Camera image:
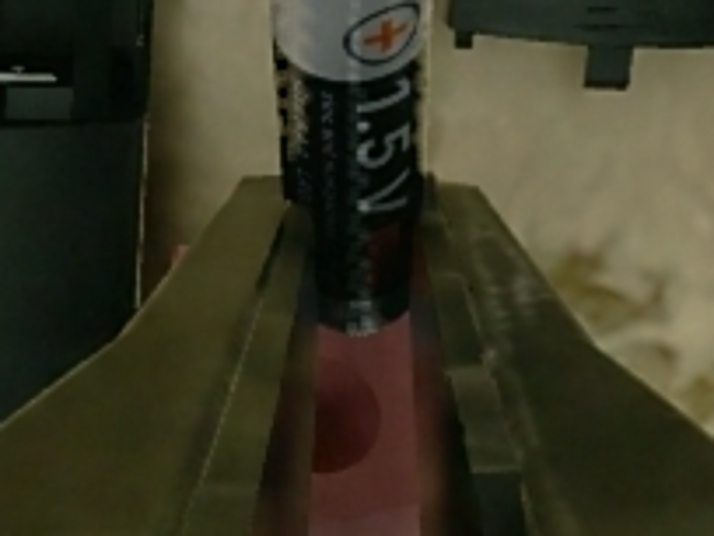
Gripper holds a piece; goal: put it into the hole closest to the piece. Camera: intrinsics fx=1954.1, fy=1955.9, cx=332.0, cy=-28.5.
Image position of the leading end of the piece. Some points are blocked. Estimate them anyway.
[354, 277]
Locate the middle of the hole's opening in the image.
[317, 414]
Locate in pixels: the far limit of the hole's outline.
[332, 359]
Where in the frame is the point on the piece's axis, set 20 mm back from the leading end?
[352, 130]
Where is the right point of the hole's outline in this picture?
[379, 431]
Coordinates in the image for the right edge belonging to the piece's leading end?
[420, 291]
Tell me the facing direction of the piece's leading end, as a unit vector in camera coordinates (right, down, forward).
[0.02, 0.63, 0.78]
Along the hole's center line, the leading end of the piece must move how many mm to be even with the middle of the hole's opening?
23.1 mm
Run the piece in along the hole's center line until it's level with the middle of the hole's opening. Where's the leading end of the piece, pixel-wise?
[317, 417]
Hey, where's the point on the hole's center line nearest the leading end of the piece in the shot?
[355, 274]
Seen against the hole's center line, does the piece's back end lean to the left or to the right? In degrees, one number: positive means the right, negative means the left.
-8
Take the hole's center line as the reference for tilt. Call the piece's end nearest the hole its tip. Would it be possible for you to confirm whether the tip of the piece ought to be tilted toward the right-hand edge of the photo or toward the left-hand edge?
It ought to be tilted toward the left-hand edge.
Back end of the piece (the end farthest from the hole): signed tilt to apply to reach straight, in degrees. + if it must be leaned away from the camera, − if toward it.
3°
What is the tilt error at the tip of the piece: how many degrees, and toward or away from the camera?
3° away from the camera
